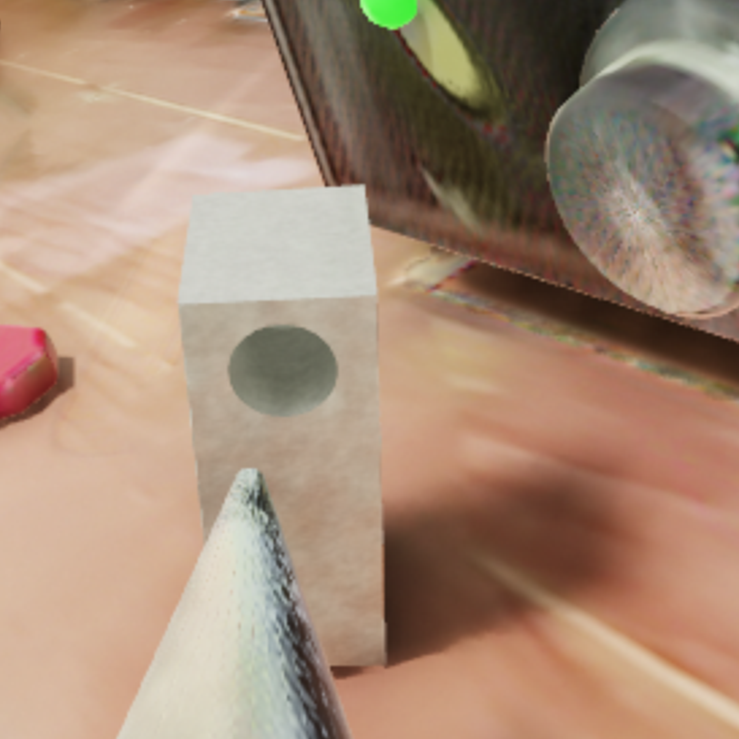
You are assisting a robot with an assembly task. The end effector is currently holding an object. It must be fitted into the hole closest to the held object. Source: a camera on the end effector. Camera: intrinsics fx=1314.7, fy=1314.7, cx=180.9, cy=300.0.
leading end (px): (250, 471)
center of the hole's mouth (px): (282, 371)
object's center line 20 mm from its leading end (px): (246, 566)
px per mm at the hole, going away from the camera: 5.7
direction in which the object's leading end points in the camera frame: [0.07, -0.48, 0.88]
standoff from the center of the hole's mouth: 19 mm
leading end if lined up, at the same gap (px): (282, 447)
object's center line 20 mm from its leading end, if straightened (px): (247, 568)
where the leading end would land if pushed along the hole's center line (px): (253, 394)
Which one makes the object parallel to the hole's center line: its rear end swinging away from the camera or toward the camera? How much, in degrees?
away, 1°
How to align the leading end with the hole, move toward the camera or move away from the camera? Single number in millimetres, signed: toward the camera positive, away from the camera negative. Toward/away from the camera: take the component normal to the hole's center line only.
4
